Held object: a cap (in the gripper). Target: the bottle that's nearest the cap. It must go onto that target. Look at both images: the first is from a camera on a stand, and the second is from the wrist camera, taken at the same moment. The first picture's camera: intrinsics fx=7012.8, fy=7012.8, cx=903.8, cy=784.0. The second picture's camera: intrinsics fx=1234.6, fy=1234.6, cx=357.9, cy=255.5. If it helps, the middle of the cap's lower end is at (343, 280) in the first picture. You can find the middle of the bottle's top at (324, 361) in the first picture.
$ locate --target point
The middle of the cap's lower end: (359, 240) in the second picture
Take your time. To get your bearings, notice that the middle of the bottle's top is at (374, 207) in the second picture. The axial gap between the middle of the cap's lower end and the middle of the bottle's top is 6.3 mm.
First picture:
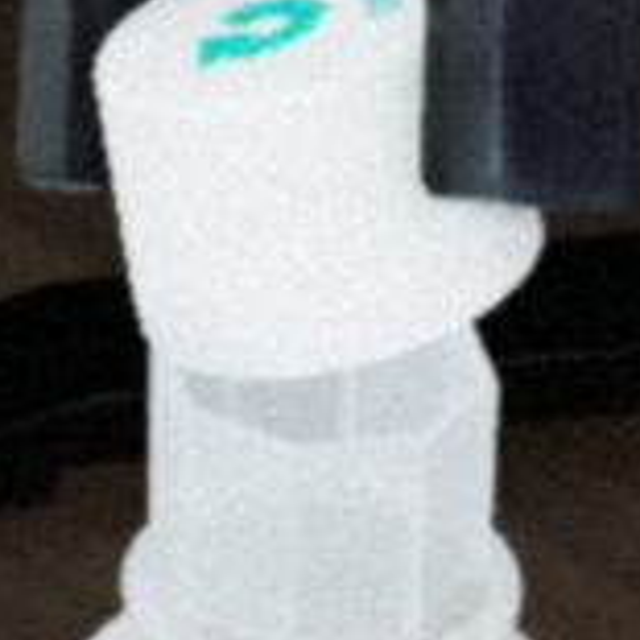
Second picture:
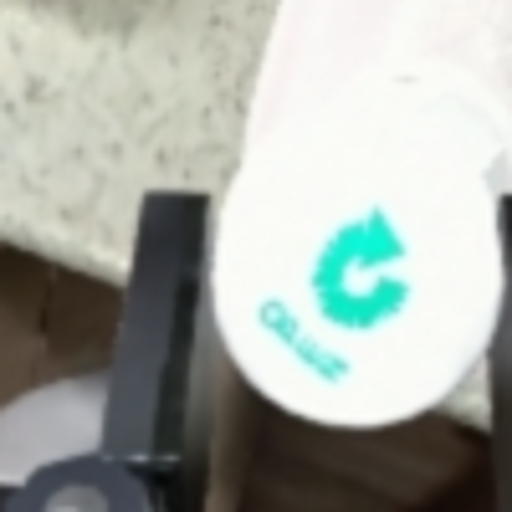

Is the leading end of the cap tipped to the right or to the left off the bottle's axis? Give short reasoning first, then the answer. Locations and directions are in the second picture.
Leading end at (359, 240)
20 mm back along its center line: (361, 283)
If it were straight, that would be at (306, 288)
The difference has a component of 52.6 px to the right
At about 9.2 px/mm, that's 52.6 / 9.2 = 5.7 mm
Its tail end leans asin(5.7 / 20) = 17° that way, so its leading end points to the left
Answer: Left
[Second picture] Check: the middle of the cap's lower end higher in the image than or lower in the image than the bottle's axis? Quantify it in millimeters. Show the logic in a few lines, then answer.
Leading end at (359, 240), bottle at (374, 207)
Gap along the axis ≈ 6.3 mm
Pushed straight on, it lands at (373, 228)
Its miss has a component of 20.4 px toward the bottom of the picture
Scale that way ≈ 7.83 px/mm
Offset = 20.4 / 7.83 = 2.6 mm
Answer: Lower, 2.6 mm
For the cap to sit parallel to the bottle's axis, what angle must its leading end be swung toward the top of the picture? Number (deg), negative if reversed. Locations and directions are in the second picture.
2
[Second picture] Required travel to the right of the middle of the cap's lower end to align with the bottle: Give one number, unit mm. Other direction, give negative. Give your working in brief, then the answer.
Leading end at (359, 240), bottle at (374, 207)
Gap along the axis ≈ 6.3 mm
Pushed straight on, it lands at (373, 228)
Its miss has a component of 0.9 px to the left
Scale that way ≈ 7.79 px/mm
Offset = 0.9 / 7.79 = 0.1 mm
Answer: 0.1
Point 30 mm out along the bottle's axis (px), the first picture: (334, 35)
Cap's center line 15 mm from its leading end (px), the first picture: (298, 113)
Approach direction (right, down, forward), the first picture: [-0.08, 0.81, 0.59]
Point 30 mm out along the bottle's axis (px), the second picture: (295, 274)
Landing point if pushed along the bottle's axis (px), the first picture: (341, 347)
